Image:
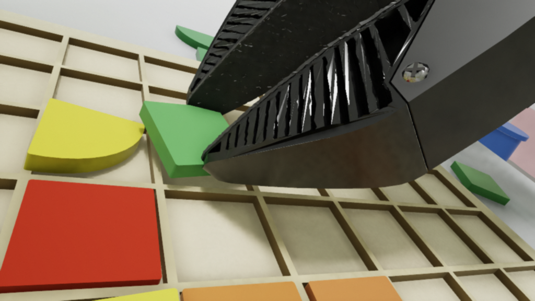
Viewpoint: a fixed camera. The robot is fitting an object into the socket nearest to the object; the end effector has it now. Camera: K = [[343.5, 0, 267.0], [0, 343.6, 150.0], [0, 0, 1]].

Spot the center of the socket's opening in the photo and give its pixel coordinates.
(202, 158)
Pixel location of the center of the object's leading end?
(193, 143)
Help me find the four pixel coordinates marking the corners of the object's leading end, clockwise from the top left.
(138, 113), (211, 118), (246, 172), (169, 178)
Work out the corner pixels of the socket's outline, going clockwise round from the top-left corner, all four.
(154, 127), (232, 138), (254, 191), (162, 184)
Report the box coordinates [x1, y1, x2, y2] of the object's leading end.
[138, 113, 246, 178]
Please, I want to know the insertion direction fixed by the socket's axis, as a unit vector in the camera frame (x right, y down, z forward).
[-0.38, 0.79, 0.48]
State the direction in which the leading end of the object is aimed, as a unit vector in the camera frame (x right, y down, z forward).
[-0.48, 0.72, 0.50]
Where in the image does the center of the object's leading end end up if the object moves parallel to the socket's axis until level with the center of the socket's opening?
(189, 156)
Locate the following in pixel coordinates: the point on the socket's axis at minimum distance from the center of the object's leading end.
(207, 146)
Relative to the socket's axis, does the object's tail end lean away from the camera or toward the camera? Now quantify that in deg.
toward, 3°
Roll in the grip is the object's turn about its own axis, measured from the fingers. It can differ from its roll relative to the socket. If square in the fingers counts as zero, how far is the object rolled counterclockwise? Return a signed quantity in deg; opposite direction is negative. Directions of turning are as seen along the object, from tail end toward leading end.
15
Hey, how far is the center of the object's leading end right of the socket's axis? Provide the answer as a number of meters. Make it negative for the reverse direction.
-0.0040
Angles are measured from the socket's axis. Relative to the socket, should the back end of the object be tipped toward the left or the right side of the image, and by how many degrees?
Toward the left side, 7 degrees
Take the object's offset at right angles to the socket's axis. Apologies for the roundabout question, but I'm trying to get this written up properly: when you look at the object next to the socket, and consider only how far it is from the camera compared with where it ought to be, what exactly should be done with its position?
Move it farther from the camera
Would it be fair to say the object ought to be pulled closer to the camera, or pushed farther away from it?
pushed
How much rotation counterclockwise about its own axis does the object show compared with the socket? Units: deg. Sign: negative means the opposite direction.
17
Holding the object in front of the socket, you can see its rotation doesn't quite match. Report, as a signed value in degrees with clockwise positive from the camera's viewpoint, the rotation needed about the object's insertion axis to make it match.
+17 degrees
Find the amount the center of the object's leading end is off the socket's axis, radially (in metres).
0.0042 m
